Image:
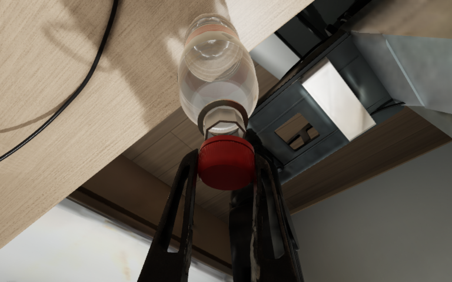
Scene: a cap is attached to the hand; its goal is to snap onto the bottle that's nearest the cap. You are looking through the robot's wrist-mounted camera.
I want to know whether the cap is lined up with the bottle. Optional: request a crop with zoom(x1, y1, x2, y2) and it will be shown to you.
zoom(170, 100, 270, 200)
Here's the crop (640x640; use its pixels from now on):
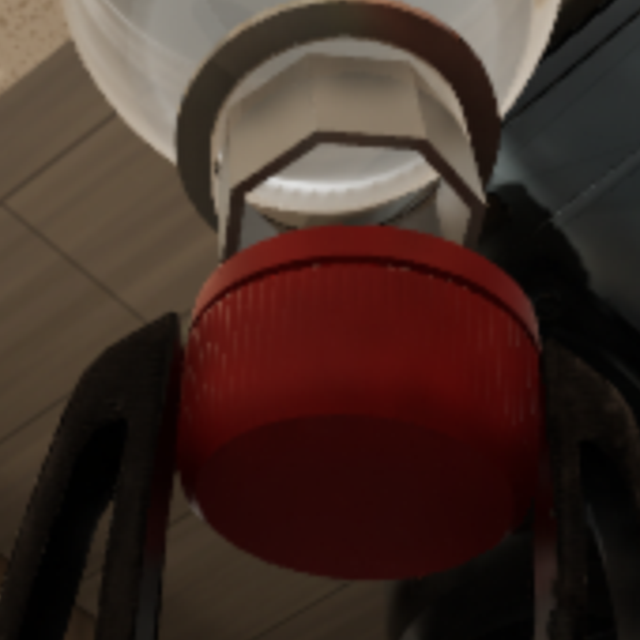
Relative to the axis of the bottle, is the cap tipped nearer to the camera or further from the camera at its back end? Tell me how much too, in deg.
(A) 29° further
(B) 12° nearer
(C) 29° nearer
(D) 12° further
D
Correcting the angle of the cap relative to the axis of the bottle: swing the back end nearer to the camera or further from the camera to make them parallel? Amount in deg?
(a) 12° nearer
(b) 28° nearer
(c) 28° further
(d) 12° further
a
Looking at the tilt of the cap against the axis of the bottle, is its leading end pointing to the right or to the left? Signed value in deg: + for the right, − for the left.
9
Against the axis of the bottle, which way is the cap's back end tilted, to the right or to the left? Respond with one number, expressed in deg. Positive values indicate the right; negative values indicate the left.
-9
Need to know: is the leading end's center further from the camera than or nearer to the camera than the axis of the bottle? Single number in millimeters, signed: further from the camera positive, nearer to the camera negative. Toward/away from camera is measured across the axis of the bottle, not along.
1.9
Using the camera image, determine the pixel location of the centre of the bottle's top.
(352, 239)
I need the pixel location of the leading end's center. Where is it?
(365, 337)
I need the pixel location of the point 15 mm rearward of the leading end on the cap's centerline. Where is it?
(355, 482)
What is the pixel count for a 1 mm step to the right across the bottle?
10.7
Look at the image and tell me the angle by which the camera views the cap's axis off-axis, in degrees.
53°
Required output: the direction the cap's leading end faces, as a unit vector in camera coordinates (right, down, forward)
[0.06, -0.77, 0.63]
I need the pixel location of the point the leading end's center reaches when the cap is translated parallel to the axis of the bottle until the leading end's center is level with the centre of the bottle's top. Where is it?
(353, 255)
